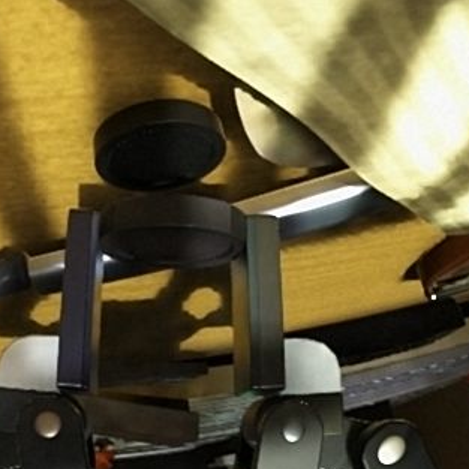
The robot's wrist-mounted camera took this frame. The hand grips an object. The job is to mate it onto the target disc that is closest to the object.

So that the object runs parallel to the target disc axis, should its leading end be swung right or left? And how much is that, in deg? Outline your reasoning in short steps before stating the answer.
Leading end at [172, 221]
10 mm back along its center line: [172, 265]
If it were straight, that would be at [180, 264]
The difference has a component of 8.5 px left
At about 4.83 px/mm, that's 8.5 / 4.83 = 1.8 mm
Its rear end leans asin(1.8 / 10) = 10° that way, so its leading end points right
So: 10° left
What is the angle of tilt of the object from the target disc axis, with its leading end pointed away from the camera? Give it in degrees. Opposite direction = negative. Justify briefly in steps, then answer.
If it were straight, the object would be seen about 65° from end-on
It's seen about 71° from end-on
Its rear end leans 71 - 65 = 6° away from the camera, so its leading end points towards the camera
So: -6
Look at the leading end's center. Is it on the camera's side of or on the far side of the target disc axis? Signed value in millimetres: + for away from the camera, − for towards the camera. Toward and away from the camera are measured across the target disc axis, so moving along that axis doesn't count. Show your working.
Leading end at [172, 221], target disc at [161, 160]
Gap along the axis ≈ 19.0 mm
Pushed straight on, it lands at [160, 147]
Its miss has a component of 13.0 px towards the camera
Scale that way ≈ 2.21 px/mm
Offset = 13.0 / 2.21 = 5.9 mm
So: -5.9
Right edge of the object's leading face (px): [247, 220]
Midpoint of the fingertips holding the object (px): [172, 225]
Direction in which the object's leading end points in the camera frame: [0.01, -0.85, 0.53]
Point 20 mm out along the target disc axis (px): [174, 236]
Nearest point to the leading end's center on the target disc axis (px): [173, 232]
